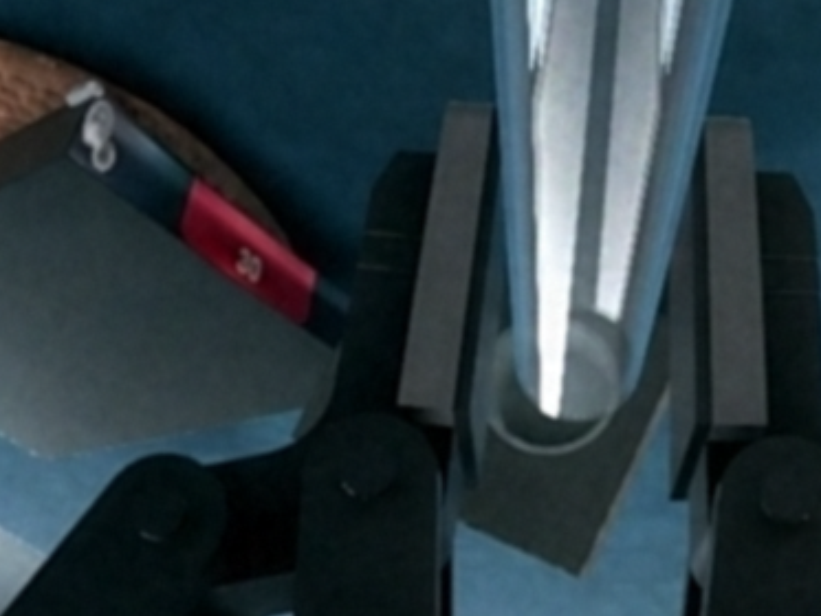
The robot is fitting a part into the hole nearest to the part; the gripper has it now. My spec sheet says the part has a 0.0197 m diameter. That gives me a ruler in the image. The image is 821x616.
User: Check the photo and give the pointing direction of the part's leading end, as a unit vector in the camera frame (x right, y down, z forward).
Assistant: [-0.01, 0.49, 0.87]

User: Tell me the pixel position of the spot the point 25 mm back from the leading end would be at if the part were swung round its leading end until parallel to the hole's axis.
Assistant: x=570, y=328

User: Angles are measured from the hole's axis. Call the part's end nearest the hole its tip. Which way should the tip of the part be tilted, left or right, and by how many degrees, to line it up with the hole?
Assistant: Right, 4.2 degrees

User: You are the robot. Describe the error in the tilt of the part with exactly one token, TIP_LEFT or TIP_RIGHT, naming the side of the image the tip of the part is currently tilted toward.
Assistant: TIP_LEFT

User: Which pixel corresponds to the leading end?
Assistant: x=578, y=362

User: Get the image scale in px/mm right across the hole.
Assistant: 6.1

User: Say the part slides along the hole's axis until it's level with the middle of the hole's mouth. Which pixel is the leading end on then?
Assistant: x=580, y=371

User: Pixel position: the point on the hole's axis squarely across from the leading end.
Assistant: x=545, y=375

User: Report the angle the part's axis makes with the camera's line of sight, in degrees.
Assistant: 17.6

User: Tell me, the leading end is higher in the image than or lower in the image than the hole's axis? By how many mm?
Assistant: 2.2 mm higher

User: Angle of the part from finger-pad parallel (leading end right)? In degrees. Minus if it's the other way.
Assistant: 0.0

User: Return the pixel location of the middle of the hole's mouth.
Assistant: x=548, y=384

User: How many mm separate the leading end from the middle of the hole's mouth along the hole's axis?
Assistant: Unclear from nearly end-on: probably 5 to 26 mm. A look from the side would settle it.

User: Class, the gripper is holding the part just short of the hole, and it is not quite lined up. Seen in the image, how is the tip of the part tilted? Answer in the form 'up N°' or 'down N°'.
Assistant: down 6.9°

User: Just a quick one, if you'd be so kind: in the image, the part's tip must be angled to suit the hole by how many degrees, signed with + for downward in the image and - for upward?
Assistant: -6.9°

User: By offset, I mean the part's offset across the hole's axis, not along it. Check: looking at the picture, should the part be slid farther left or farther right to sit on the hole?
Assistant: Farther left

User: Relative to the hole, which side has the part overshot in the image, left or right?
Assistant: Right
